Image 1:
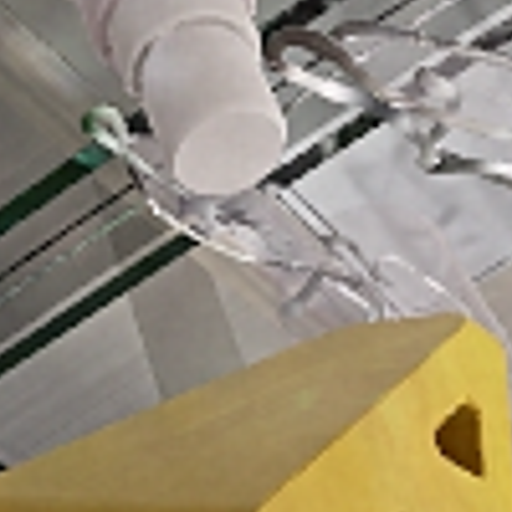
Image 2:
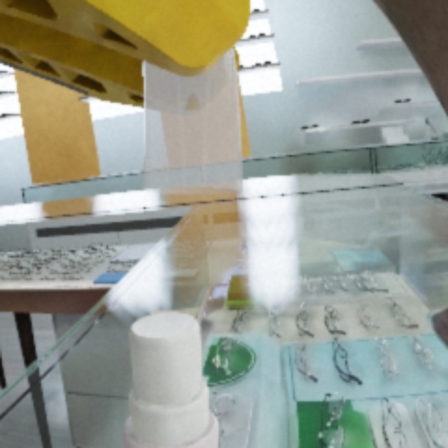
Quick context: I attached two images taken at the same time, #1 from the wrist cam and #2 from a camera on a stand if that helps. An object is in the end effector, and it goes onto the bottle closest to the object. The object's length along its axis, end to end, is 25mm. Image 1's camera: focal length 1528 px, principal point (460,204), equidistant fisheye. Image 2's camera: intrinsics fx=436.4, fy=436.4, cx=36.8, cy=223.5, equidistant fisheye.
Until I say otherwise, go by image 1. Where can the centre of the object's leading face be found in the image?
(362,280)
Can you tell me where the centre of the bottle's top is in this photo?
(229,154)
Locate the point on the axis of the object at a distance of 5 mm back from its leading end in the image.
(381,313)
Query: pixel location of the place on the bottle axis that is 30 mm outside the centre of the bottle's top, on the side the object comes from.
(326,389)
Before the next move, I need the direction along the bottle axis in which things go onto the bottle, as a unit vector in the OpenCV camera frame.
[-0.38, -0.70, 0.60]
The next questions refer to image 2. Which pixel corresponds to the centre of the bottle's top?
(163,324)
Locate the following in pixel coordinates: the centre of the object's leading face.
(192,191)
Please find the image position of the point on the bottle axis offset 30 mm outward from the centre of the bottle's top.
(143,151)
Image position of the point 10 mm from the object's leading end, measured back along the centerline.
(192,130)
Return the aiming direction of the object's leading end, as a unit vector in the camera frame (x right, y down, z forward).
[-0.03, 1.00, 0.01]
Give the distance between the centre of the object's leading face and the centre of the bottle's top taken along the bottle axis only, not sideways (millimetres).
23 mm
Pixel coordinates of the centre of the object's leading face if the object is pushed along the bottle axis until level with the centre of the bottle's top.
(204,322)
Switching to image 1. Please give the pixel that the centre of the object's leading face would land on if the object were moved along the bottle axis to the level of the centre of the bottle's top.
(285,111)
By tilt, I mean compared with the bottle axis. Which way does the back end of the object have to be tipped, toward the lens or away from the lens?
Away from the lens
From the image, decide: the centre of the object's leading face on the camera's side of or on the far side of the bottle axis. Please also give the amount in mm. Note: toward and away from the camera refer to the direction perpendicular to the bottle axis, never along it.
camera's side, 3 mm
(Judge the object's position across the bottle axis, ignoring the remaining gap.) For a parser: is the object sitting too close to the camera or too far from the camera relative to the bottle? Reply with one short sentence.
It is too close to the camera.
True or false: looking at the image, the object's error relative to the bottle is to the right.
True
